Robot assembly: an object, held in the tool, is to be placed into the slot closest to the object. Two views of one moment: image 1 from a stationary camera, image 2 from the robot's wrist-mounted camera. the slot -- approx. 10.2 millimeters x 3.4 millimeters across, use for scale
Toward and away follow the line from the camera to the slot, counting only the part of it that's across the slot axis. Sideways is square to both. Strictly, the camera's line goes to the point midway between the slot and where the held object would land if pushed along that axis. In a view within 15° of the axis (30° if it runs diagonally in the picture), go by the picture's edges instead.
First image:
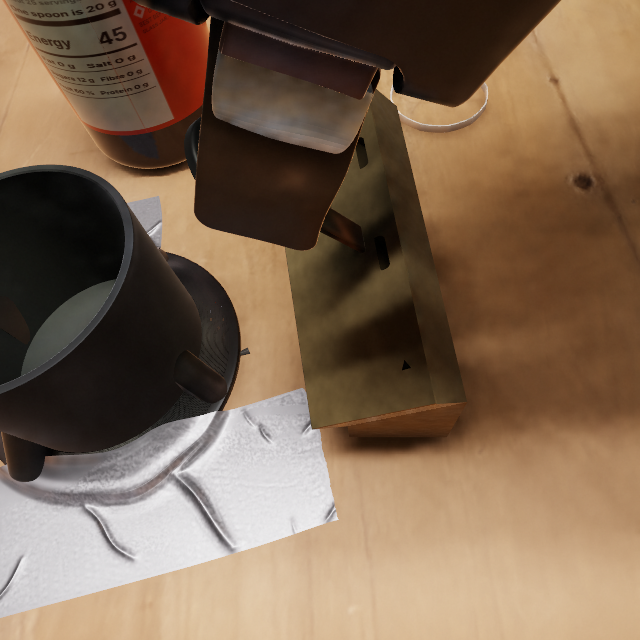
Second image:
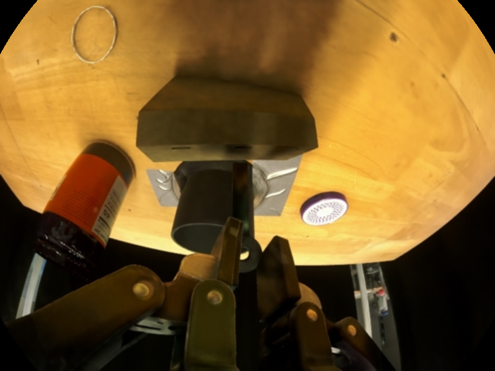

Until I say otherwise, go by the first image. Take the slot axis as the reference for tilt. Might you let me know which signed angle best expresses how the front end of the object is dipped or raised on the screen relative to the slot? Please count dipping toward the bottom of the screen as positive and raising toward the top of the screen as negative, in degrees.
+5°

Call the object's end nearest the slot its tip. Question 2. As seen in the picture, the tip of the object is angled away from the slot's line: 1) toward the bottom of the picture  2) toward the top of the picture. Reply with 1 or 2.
1

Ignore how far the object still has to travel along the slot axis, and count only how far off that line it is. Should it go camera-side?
Yes.

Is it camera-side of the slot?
No.

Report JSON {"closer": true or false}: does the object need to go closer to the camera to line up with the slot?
{"closer": true}

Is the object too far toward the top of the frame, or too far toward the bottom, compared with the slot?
Too far toward the top

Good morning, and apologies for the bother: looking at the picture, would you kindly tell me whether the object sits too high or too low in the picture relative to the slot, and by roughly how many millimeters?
Too high, by 1 mm

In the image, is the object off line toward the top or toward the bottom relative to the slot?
Toward the top

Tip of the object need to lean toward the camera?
Yes

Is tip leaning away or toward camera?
away

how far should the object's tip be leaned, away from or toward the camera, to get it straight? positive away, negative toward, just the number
-2°
